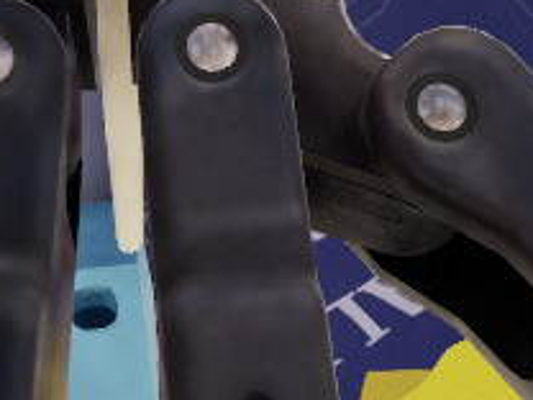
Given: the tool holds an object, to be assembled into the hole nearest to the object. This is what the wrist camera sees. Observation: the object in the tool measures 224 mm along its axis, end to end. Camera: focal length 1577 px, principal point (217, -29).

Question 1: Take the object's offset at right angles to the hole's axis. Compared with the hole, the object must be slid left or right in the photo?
Left
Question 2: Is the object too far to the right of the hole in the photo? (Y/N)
Y
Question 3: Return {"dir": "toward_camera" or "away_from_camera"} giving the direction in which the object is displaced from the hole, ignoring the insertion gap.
{"dir": "away_from_camera"}
